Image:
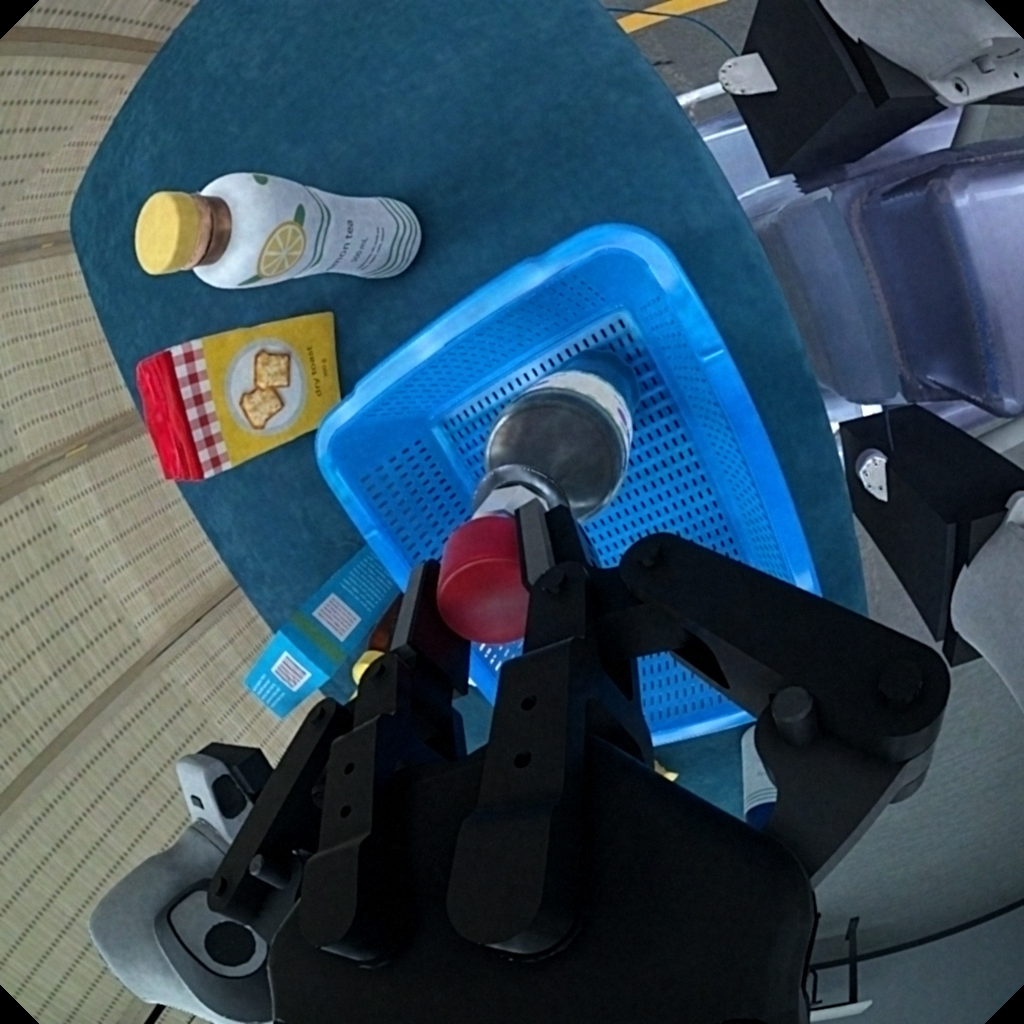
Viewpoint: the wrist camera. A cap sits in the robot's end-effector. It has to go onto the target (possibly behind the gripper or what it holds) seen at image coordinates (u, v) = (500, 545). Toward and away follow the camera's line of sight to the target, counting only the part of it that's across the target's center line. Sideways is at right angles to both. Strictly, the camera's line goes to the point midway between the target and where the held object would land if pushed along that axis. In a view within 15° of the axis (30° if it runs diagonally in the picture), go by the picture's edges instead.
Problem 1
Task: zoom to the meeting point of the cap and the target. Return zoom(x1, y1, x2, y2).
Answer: zoom(400, 470, 580, 650)
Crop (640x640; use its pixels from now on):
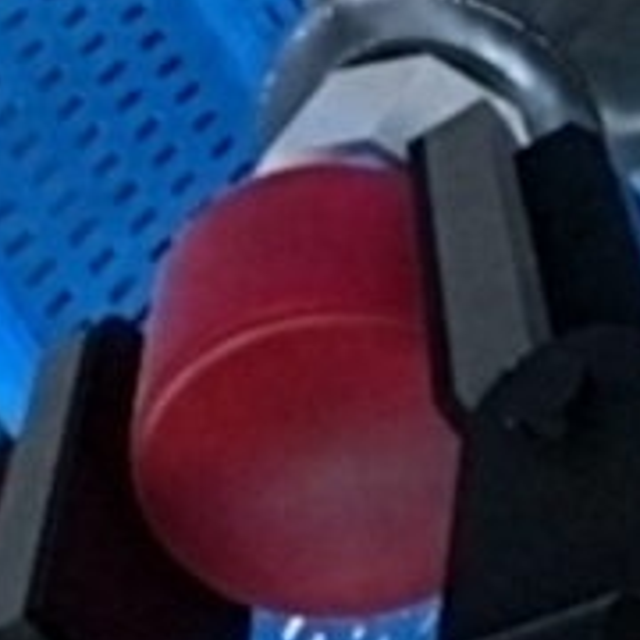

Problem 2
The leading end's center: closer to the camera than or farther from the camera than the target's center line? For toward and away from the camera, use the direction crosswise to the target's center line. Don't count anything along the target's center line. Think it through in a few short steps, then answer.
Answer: Leading end at (332, 324), target at (358, 267)
Gap along the axis ≈ 5.2 mm
Pushed straight on, it lands at (352, 292)
Its miss has a component of 23.7 px farther from the camera
Scale that way ≈ 9.75 px/mm
Offset = 23.7 / 9.75 = 2.4 mm
Answer: farther

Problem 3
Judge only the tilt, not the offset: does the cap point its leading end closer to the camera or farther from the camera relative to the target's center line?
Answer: farther

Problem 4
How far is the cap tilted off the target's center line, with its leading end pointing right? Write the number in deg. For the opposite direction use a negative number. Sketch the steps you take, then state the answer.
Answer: Leading end at (332, 324)
20 mm back along its center line: (335, 473)
If it were straight, that would be at (244, 466)
The difference has a component of 80.3 px right
At about 13.96 px/mm, that's 80.3 / 13.96 = 5.8 mm
Its back end leans asin(5.8 / 20) = 17° that way, so its leading end points left
Answer: -17

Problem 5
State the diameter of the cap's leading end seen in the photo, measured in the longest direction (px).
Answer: 362

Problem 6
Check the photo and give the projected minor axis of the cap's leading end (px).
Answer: 305

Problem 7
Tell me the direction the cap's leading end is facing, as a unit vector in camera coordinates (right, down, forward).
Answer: [-0.04, -0.45, 0.89]
